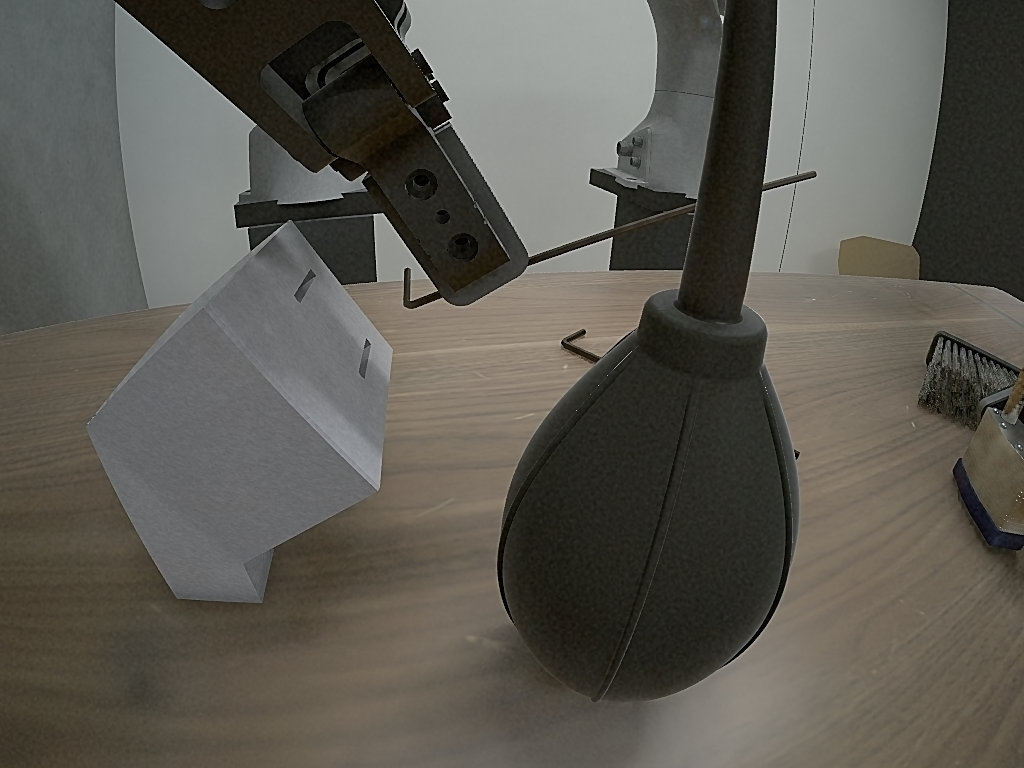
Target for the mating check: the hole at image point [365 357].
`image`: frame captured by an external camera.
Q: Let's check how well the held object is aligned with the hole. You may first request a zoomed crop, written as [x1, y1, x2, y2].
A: [220, 30, 680, 490]
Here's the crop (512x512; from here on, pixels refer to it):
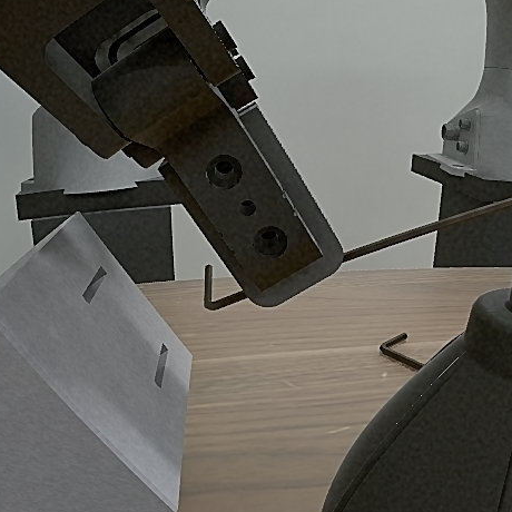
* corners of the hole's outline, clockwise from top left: [162, 342], [168, 349], [160, 389], [154, 381]
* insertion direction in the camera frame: [-0.86, 0.49, 0.15]
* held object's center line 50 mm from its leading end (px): [405, 215]
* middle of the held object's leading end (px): [203, 289]

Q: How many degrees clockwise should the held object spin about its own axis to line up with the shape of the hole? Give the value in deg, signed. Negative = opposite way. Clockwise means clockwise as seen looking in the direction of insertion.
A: 11

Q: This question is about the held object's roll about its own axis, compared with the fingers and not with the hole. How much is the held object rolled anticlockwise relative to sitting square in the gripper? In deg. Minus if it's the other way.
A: 10

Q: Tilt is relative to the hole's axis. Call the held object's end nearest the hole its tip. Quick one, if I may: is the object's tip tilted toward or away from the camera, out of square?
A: Toward
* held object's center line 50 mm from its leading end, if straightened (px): [388, 177]
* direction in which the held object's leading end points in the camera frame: [-0.94, 0.34, 0.06]
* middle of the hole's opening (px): [161, 364]

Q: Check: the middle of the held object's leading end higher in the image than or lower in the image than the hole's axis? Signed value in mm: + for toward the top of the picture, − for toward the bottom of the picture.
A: 9.5
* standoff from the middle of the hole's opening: 17.8 mm

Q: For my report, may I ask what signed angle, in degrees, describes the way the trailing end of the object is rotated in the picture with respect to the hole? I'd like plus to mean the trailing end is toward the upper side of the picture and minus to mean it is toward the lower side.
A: -11°

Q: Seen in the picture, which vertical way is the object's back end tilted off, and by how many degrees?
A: Down, 11°
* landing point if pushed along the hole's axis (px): [143, 329]
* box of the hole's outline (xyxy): [154, 342, 168, 389]
